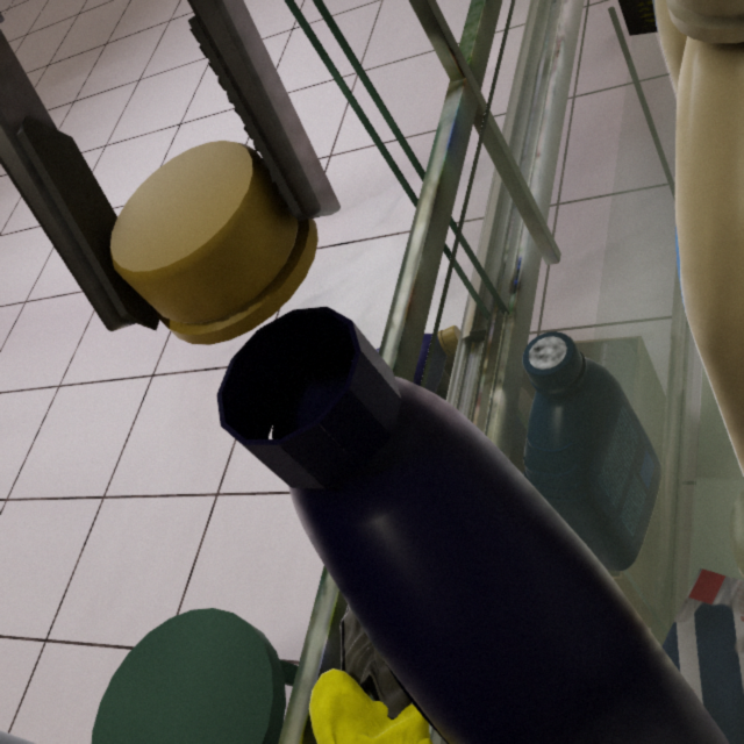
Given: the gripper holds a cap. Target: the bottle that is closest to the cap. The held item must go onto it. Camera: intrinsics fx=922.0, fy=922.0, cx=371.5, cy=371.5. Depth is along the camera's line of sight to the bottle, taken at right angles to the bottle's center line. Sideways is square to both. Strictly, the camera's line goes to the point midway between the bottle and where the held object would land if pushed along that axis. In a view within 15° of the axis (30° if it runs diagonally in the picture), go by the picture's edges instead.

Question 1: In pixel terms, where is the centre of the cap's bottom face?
[239, 270]
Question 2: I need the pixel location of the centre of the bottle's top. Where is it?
[286, 373]
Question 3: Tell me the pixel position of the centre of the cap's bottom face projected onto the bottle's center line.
[260, 346]
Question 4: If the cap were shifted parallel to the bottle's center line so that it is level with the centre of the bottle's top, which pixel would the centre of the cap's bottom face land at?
[263, 297]
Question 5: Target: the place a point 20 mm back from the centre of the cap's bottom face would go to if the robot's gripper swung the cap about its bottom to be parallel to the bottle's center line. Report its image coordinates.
[191, 217]
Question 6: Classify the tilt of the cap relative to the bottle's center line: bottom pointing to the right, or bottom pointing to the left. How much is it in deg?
0°
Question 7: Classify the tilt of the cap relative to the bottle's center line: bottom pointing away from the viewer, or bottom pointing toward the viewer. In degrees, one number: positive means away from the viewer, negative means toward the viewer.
0
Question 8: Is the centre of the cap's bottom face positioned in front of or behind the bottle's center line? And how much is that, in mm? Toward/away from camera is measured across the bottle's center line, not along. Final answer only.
Behind, 28.3 mm
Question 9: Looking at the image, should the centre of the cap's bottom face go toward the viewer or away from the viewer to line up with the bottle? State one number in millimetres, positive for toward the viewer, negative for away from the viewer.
28.3
